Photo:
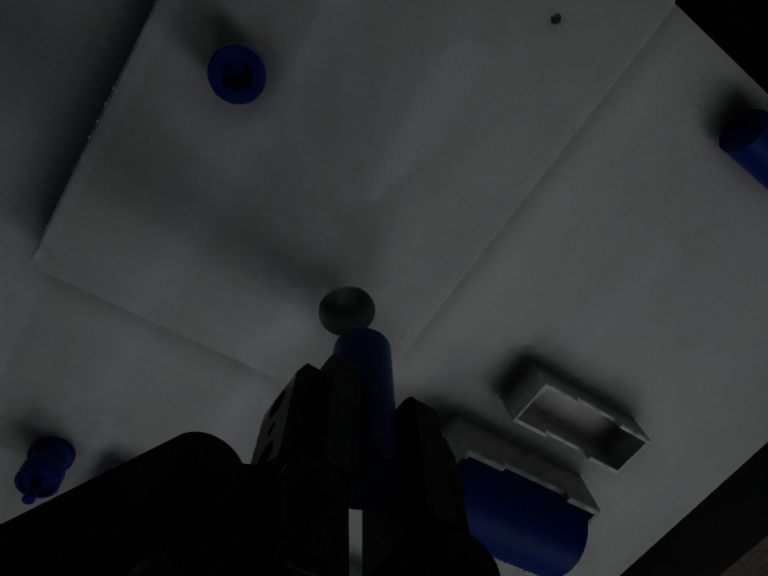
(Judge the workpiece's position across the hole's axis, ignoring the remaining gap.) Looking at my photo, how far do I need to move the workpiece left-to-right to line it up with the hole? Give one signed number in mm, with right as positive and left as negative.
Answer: -2.5 mm
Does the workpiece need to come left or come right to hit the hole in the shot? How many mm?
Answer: Left, 2.5 mm
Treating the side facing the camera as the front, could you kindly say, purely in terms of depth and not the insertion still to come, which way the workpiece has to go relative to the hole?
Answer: Toward the front
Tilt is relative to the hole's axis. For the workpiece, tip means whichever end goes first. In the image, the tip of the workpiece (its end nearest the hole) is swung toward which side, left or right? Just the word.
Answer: right
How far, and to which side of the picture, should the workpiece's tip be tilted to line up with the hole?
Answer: 6° to the left
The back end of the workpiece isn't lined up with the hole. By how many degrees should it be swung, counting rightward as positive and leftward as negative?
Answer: +6°
